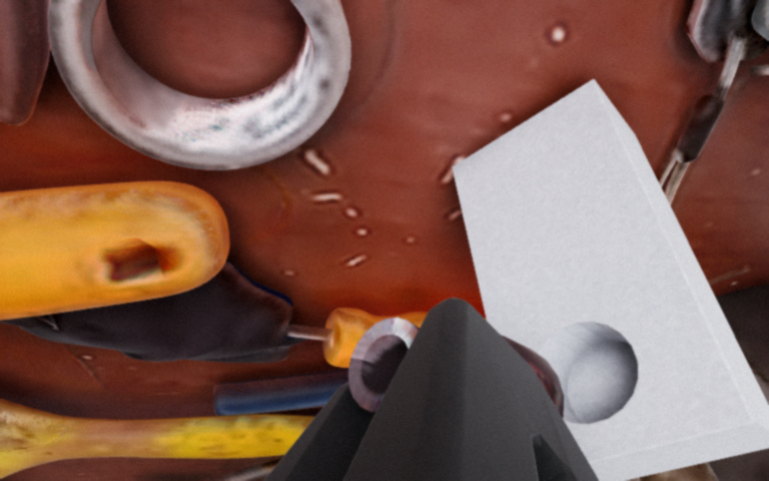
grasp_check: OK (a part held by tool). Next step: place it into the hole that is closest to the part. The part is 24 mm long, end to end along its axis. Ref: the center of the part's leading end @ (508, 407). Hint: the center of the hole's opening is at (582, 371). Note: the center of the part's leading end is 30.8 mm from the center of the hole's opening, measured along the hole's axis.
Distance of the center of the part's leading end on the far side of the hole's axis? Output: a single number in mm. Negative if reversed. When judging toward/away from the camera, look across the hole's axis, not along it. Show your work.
Leading end at (508, 407), hole at (582, 371)
Gap along the axis ≈ 30.8 mm
Pushed straight in, it lands at (603, 438)
Its miss has a component of 41.8 px towards the camera
Scale that way ≈ 5.84 px/mm
Offset = 41.8 / 5.84 = 7.2 mm
So: -7.2
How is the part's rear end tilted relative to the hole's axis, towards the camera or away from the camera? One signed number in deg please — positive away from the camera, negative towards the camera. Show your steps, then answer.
Leading end at (508, 407)
20 mm back along its center line: (414, 372)
If it were straight, that would be at (411, 375)
The difference has a component of 2.0 px towards the camera
At about 7.27 px/mm, that's 2.0 / 7.27 = 0.3 mm
Its rear end leans asin(0.3 / 20) = 1° that way, so its leading end points away from the camera
So: -1
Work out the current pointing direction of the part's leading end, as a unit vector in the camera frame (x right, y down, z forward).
[0.64, 0.38, 0.66]
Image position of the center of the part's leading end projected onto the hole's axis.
(489, 325)
